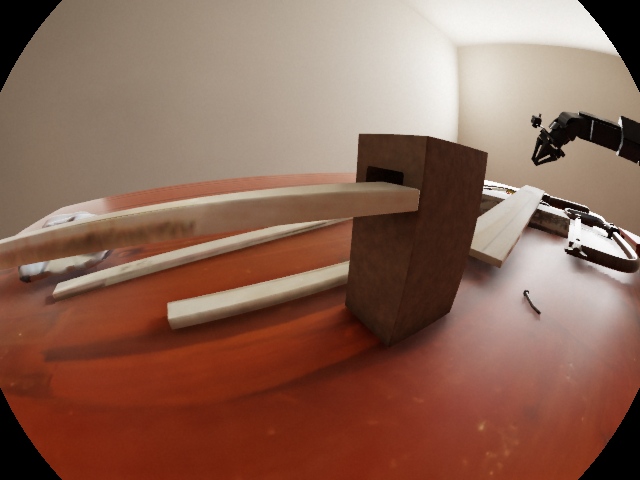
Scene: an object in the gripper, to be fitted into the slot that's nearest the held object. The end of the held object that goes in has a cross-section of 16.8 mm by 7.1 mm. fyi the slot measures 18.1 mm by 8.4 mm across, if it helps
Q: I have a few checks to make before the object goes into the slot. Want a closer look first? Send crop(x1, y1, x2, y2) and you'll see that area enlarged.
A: crop(240, 70, 530, 360)
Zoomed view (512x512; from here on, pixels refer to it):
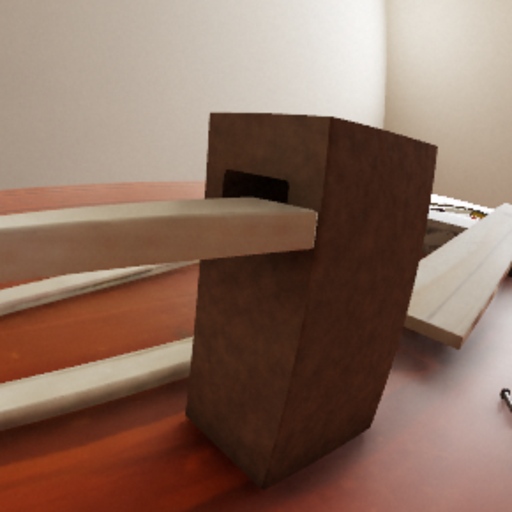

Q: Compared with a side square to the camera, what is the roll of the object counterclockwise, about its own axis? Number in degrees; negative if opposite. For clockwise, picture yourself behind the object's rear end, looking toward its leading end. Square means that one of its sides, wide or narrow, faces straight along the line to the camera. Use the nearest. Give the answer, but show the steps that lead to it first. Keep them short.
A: Across its leading end, its midline runs from [281, 239] to [285, 202]
Square to the camera, that would run from [284, 239] to [282, 202]
So it's rolled about 12° clockwise
So: -12

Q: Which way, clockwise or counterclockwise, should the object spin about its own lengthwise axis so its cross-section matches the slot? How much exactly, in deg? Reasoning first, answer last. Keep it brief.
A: Across its leading end, its midline runs from [281, 239] to [285, 202]
Matched to the slot, that would run from [281, 238] to [285, 203]
So it's rolled about 2° counterclockwise
So: 2 deg clockwise

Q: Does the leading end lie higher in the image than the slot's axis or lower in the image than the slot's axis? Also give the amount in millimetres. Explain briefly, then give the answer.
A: Leading end at [283, 221], slot at [252, 196]
Gap along the axis ≈ 0.3 mm
Pushed straight in, it lands at [284, 221]
Its miss has a component of 25.8 px toward the bottom of the picture
Scale that way ≈ 5.5 px/mm
Offset = 25.8 / 5.5 = 4.7 mm
So: 4.7 mm lower

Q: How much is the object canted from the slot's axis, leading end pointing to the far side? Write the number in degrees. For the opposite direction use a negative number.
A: -3

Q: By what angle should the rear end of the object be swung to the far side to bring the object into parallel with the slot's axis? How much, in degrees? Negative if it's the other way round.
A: -3

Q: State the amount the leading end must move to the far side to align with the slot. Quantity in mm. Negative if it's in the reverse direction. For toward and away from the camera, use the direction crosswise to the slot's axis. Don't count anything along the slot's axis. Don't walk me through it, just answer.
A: 8.1

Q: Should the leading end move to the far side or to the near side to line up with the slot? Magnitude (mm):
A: 8.1 mm to the far side
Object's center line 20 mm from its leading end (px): [185, 225]
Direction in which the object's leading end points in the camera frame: [0.91, -0.13, 0.40]
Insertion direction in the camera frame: [0.88, -0.15, 0.45]
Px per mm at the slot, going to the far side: 3.6
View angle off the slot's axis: 47 deg
